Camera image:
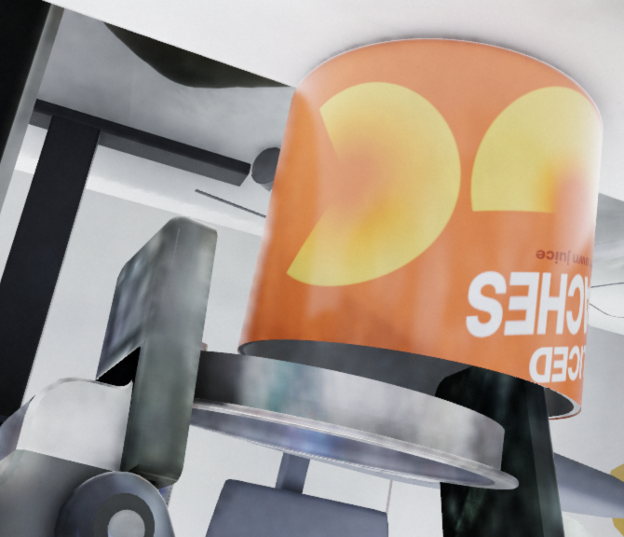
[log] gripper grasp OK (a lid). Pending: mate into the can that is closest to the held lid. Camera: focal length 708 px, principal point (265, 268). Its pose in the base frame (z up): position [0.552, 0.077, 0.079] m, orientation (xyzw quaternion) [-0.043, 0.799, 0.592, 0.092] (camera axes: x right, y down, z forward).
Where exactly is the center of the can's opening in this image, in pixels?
(400, 381)
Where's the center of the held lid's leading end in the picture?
(322, 398)
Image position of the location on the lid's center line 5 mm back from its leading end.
(316, 427)
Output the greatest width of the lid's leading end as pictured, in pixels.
361 px
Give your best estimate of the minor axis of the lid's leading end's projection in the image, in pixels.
49 px
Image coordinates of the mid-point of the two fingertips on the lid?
(347, 291)
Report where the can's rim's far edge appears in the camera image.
(390, 402)
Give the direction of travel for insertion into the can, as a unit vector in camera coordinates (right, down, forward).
[0.20, -0.94, 0.28]
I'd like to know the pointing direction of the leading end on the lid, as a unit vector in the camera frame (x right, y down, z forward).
[0.21, -0.93, 0.29]
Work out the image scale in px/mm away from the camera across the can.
0.9
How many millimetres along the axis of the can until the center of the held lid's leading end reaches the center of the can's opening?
7.8 mm
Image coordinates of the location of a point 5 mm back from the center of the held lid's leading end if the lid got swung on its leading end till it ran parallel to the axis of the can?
(316, 427)
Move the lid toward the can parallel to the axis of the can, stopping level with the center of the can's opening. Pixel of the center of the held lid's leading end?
(329, 354)
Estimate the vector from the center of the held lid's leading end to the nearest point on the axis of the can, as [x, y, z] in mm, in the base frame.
[-14.3, 13.6, 0.0]
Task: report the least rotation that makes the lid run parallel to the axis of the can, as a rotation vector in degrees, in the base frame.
[0, -1, 0]
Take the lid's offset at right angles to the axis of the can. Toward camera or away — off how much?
14.5 mm toward the camera.
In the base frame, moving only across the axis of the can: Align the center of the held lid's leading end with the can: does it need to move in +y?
yes
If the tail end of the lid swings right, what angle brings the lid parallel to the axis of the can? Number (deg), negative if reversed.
1
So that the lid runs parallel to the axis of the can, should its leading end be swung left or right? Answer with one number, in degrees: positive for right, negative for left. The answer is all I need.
-1
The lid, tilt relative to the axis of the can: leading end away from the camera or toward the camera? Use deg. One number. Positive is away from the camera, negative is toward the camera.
1
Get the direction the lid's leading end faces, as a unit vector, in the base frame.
[-0.02, 0.01, -1.00]
